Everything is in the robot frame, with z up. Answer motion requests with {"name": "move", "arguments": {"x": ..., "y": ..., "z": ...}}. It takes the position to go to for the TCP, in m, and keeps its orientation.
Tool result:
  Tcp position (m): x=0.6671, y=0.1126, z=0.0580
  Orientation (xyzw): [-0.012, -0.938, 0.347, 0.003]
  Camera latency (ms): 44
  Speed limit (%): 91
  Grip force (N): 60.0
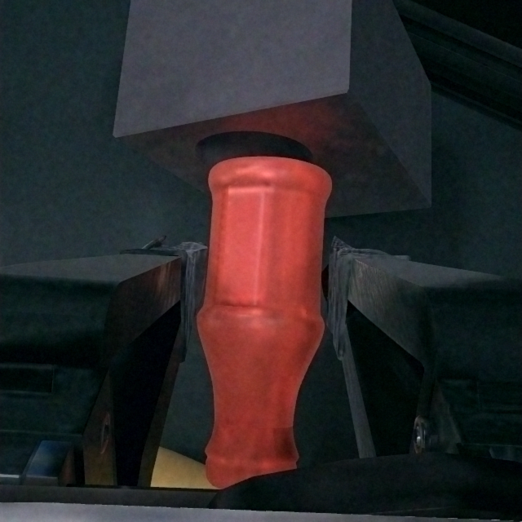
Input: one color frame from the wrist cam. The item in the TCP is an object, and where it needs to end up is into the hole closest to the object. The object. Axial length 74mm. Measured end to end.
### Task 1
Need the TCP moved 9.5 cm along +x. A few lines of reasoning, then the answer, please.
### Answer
Now at x=0.6671, y=0.1126, z=0.0580
Move by x=0.0950, y=0.0000, z=0.0000
x: 0.6671 + 0.0950 = 0.7621
y: 0.1126 + 0.0000 = 0.1126
z: 0.0580 + 0.0000 = 0.0580
Answer: {"name": "move", "arguments": {"x": 0.7621, "y": 0.1126, "z": 0.0580}}
